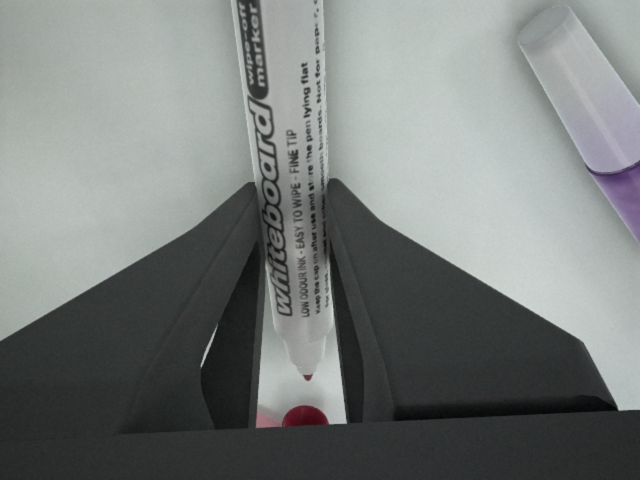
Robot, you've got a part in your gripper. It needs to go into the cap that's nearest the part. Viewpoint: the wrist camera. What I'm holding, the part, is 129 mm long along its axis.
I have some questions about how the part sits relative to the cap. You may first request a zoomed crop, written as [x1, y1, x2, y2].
[230, 300, 410, 480]
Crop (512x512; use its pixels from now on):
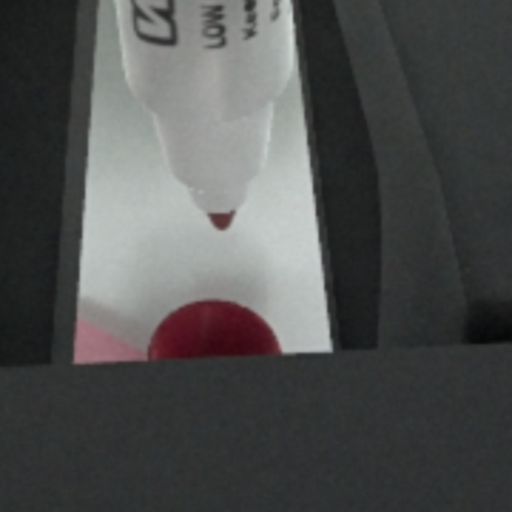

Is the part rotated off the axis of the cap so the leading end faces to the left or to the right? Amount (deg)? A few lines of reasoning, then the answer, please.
Leading end at (222, 229)
30 mm back along its center line: (206, 26)
If it were straight, that would be at (238, 22)
The difference has a component of 31.5 px to the left
At about 10.49 px/mm, that's 31.5 / 10.49 = 3.0 mm
Its back end leans asin(3.0 / 30) = 6° that way, so its leading end points to the right
So: 6 degrees right

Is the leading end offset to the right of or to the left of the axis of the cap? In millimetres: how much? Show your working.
Leading end at (222, 229), cap at (214, 355)
Gap along the axis ≈ 19.7 mm
Pushed straight in, it lands at (214, 340)
Its miss has a component of 1.8 px to the left
Scale that way ≈ 8.67 px/mm
Offset = 1.8 / 8.67 = 0.2 mm
So: 0.2 mm left

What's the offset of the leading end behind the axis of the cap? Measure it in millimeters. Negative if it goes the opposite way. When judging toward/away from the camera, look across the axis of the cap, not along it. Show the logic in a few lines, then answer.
Leading end at (222, 229), cap at (214, 355)
Gap along the axis ≈ 19.7 mm
Pushed straight in, it lands at (214, 340)
Its miss has a component of 15.0 px away from the viewer
Scale that way ≈ 7.61 px/mm
Offset = 15.0 / 7.61 = 2.0 mm
So: +2.0
